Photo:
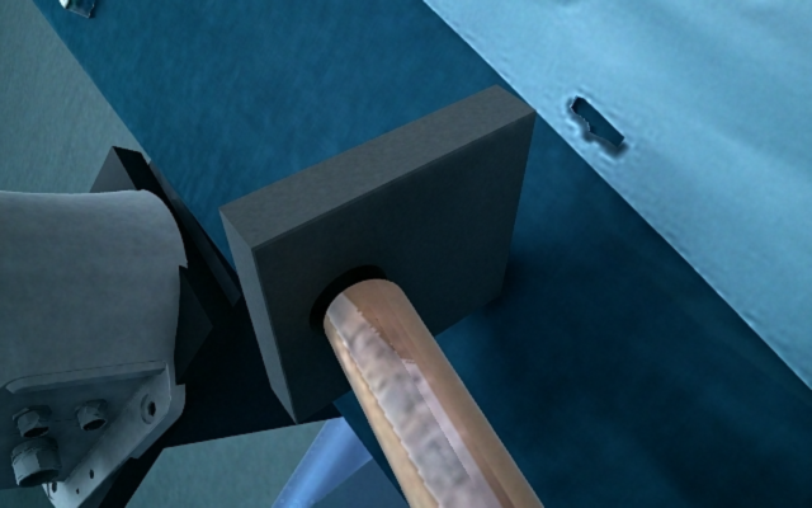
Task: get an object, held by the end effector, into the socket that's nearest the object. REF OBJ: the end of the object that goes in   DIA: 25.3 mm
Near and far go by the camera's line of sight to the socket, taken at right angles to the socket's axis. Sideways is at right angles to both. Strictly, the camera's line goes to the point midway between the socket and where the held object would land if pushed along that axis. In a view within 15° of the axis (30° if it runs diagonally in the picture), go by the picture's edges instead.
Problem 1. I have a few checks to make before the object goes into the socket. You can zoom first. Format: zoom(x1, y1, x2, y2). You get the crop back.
zoom(230, 128, 610, 508)
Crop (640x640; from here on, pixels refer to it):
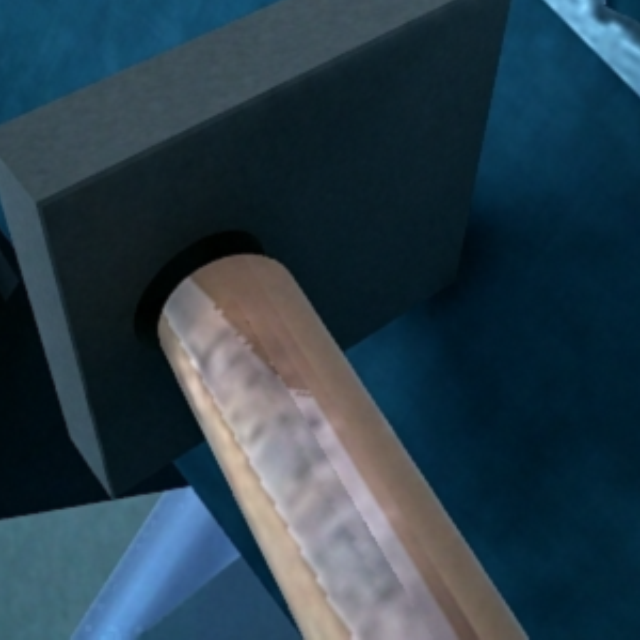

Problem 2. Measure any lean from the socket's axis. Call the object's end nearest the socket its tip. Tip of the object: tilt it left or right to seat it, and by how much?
Left by 9°

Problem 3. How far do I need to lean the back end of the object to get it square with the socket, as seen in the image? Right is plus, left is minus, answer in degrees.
9°
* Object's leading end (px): (222, 303)

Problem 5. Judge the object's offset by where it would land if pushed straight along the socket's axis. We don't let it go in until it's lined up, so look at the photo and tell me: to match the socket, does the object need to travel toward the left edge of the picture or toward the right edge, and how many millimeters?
Toward the left edge, 1.5 mm

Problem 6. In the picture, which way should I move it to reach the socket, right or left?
left
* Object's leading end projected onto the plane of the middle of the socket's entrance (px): (211, 290)
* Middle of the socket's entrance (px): (201, 292)
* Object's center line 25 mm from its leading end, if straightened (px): (310, 403)

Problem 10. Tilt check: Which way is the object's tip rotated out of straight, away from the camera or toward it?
The tip is rotated 9° away from the camera.

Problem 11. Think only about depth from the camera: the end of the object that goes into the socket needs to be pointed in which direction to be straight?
Toward the camera
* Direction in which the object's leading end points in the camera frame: [-0.43, -0.61, 0.67]

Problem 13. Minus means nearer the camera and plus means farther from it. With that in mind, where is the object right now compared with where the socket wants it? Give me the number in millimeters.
+1.8 mm
